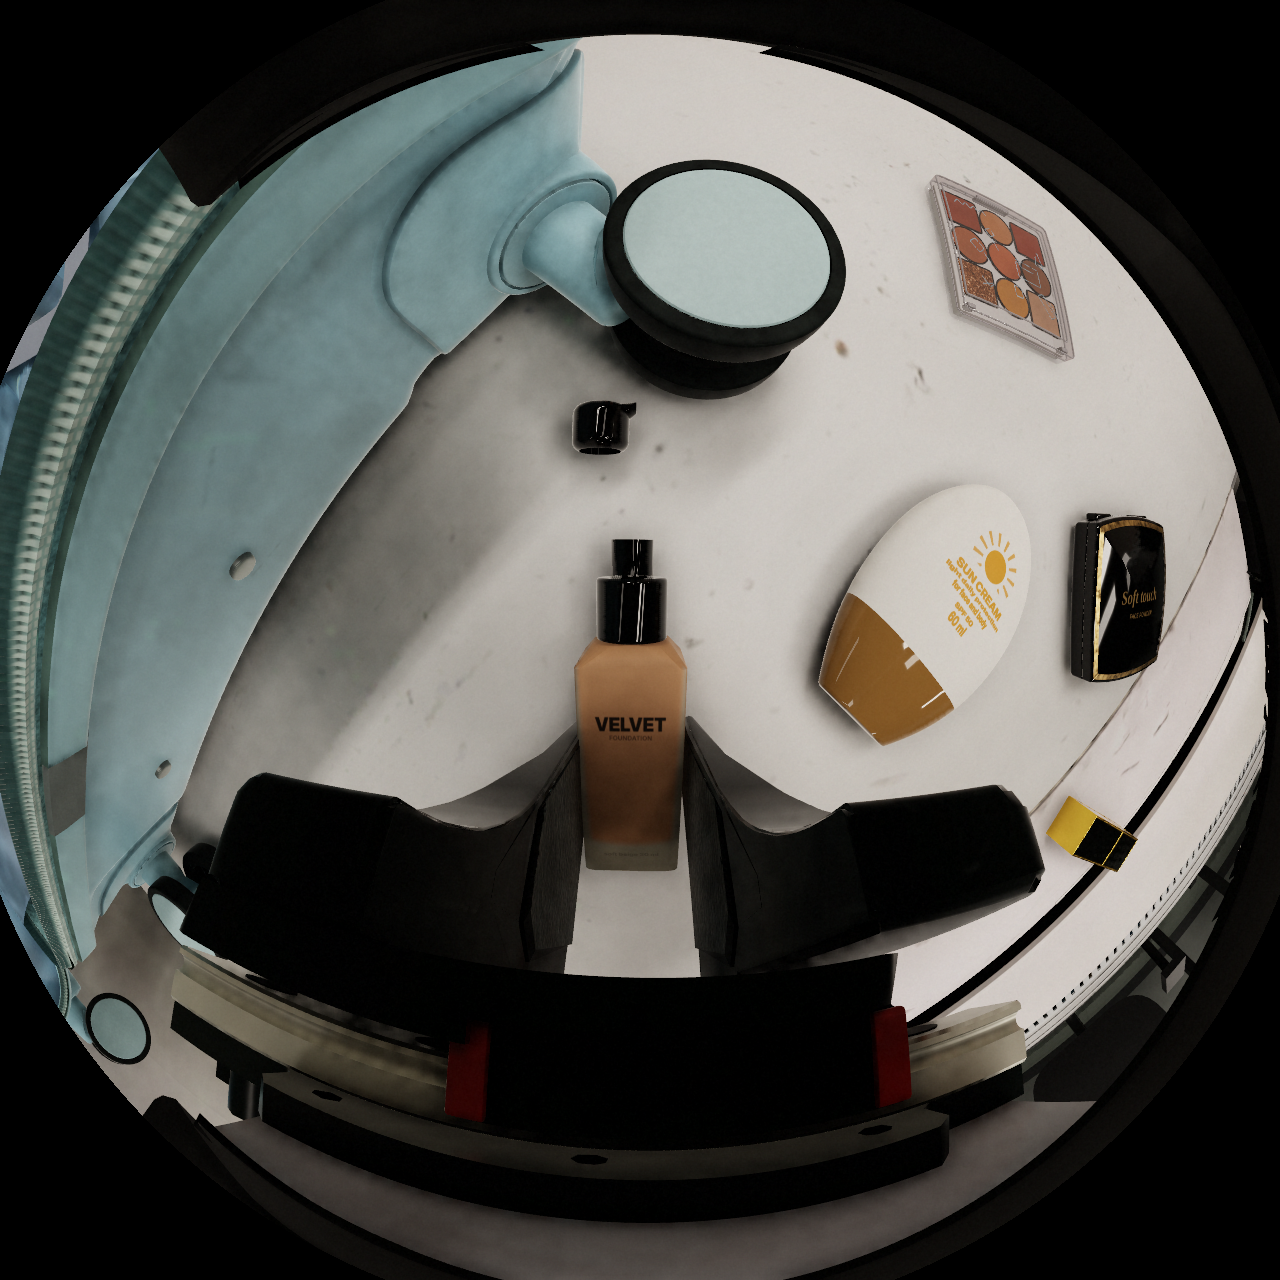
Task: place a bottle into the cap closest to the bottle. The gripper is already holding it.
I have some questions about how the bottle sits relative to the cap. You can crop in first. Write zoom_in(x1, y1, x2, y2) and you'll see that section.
zoom_in(490, 420, 790, 720)
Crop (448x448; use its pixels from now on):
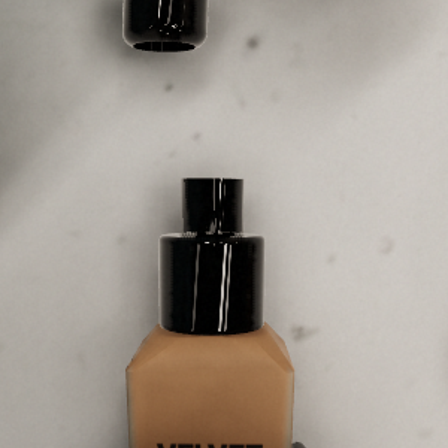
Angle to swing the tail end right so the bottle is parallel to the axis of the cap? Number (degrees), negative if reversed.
-1
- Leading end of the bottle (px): (212, 178)
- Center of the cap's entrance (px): (164, 46)
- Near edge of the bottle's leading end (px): (213, 177)
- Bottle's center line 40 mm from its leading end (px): (212, 395)
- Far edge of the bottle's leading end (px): (211, 179)
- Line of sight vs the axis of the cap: 80°
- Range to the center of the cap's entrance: 12.8 cm
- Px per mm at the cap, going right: 5.7
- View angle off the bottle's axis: 89°
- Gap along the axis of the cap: 24 mm
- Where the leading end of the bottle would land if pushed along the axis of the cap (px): (215, 49)
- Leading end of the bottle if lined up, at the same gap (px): (160, 177)
